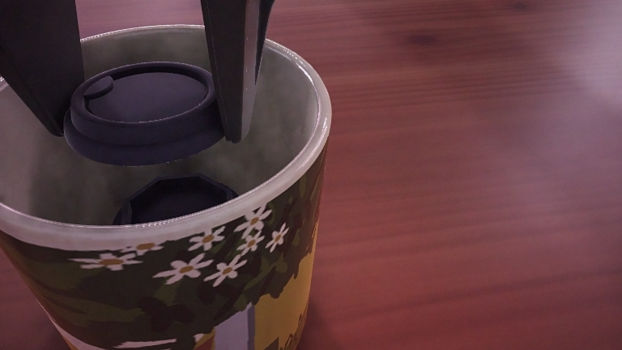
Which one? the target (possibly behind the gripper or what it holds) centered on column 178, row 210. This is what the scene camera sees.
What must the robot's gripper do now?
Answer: Tilt the grasped lid's top 5° to the near side, pivoting on its lower end. Move the grasped lid 1.3 mm right and 2.3 mm to the far side. Then guide it straight on.
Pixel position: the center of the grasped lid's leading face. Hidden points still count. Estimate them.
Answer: (152, 120)
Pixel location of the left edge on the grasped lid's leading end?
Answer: (64, 133)
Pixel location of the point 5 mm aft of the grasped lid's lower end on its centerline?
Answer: (148, 100)
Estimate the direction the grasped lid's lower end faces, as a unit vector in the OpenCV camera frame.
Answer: [-0.01, 0.81, 0.58]
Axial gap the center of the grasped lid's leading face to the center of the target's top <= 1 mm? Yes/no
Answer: no
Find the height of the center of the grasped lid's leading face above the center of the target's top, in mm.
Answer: 30.3 mm
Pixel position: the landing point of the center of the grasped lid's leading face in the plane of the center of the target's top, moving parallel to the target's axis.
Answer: (174, 217)
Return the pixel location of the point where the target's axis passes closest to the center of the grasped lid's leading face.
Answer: (157, 113)
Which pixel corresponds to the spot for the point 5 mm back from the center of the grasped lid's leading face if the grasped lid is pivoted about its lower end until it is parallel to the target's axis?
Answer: (148, 101)
